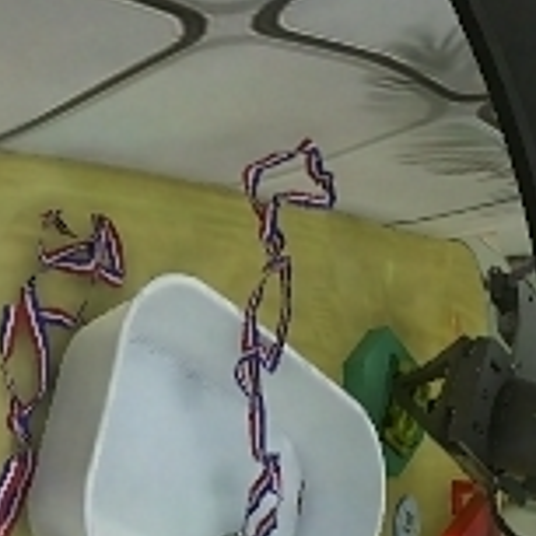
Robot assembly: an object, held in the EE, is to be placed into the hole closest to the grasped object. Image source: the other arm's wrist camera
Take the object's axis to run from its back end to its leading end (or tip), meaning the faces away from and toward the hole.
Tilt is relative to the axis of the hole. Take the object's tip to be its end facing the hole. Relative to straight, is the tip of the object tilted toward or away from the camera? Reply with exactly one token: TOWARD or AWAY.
AWAY
